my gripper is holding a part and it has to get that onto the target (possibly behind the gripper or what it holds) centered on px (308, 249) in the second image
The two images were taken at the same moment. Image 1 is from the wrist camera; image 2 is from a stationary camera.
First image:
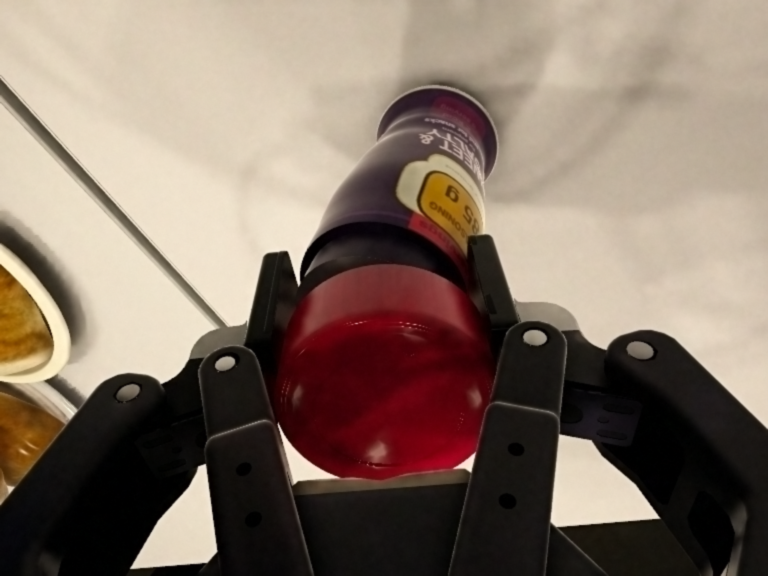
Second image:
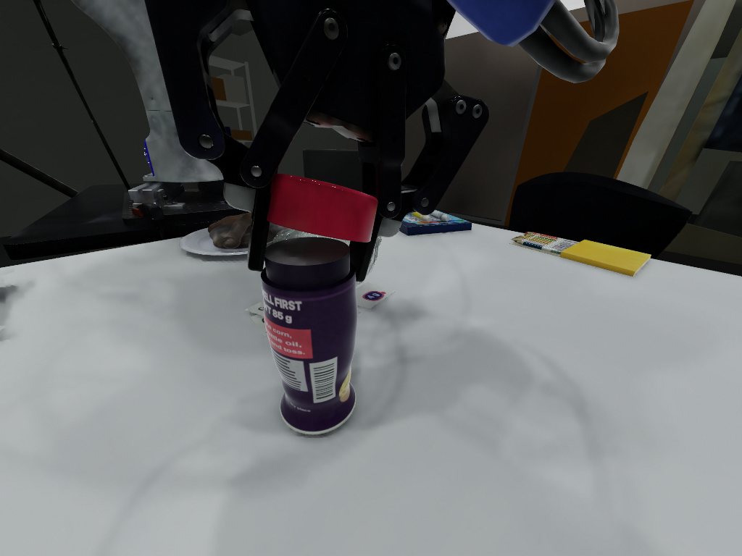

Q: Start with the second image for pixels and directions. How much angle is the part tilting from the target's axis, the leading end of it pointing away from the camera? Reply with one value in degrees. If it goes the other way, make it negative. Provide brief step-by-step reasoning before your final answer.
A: If it were straight, the part would be seen about 74° from end-on
It's seen about 85° from end-on
Its rear end leans 85 - 74 = 11° further from the camera, so its leading end points nearer to the camera
Answer: -11
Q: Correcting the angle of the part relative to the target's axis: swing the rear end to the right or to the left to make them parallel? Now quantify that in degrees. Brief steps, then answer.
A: Leading end at [320, 230]
20 mm back along its center line: [327, 188]
If it were straight, that would be at [317, 187]
The difference has a component of 9.9 px to the right
At about 2.17 px/mm, that's 9.9 / 2.17 = 4.6 mm
Its rear end leans asin(4.6 / 20) = 13° that way, so its leading end points to the left
Answer: Left, 13°
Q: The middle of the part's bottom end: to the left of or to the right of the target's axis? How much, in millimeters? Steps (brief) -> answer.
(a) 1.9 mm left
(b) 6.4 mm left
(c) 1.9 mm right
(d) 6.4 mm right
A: Leading end at [320, 230], target at [308, 249]
Gap along the axis ≈ 9.6 mm
Pushed straight on, it lands at [321, 248]
Its miss has a component of 13.0 px to the right
Scale that way ≈ 2.02 px/mm
Offset = 13.0 / 2.02 = 6.4 mm
Answer: d
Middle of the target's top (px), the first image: [371, 321]
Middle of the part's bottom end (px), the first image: [386, 353]
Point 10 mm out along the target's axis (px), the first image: [361, 348]
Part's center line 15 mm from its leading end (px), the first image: [387, 393]
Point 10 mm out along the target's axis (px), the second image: [306, 229]
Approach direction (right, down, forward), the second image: [-0.03, 0.90, 0.43]
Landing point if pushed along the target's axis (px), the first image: [394, 327]
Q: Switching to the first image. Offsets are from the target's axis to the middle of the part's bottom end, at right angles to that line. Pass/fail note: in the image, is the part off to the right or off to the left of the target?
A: Off to the right
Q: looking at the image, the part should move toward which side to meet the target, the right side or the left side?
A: the left side
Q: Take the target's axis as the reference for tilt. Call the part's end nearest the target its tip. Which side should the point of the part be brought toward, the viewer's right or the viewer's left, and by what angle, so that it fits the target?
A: The viewer's right, 11°
